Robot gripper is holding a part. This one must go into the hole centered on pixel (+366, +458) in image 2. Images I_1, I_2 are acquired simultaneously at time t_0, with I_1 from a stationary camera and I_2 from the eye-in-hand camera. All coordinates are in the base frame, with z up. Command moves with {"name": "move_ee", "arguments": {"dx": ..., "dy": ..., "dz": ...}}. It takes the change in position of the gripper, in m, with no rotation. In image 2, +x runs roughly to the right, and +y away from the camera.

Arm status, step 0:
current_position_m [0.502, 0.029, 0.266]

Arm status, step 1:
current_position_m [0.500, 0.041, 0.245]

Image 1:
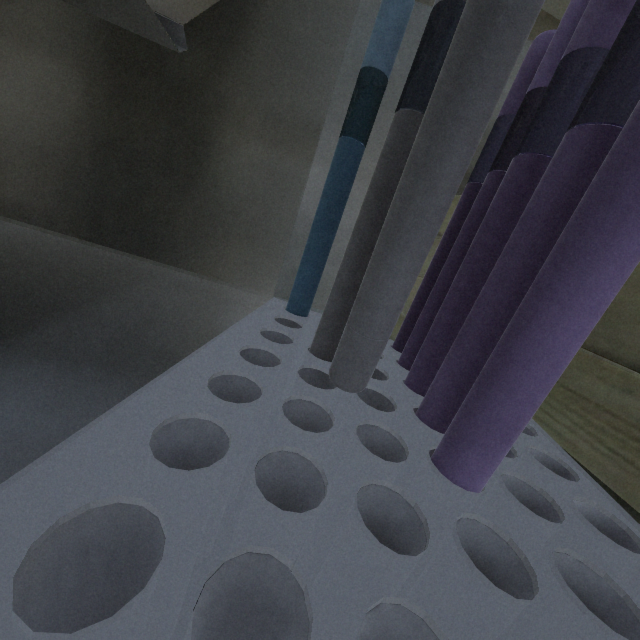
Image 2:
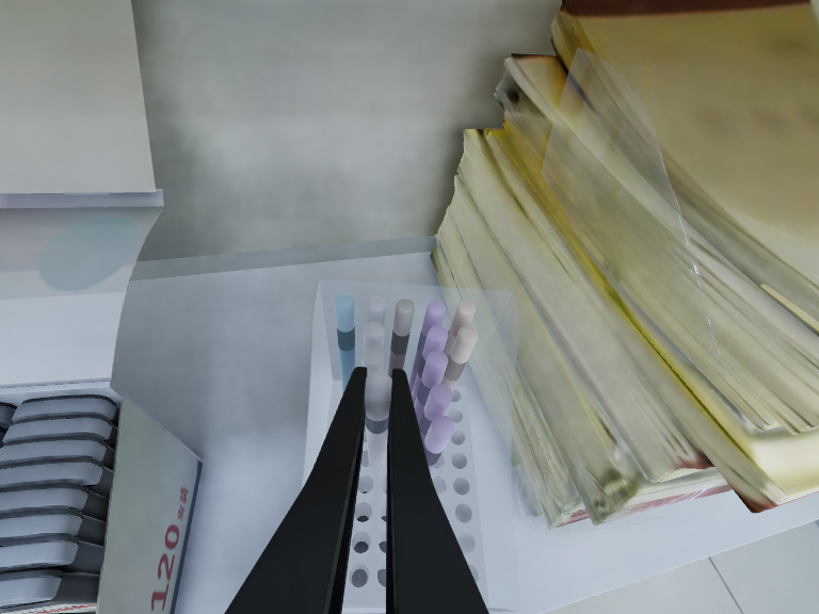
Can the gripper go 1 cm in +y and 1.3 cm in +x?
{"name": "move_ee", "arguments": {"dx": 0.013, "dy": 0.010, "dz": 0.000}}

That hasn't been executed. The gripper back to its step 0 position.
{"name": "move_ee", "arguments": {"dx": 0.002, "dy": -0.012, "dz": 0.021}}
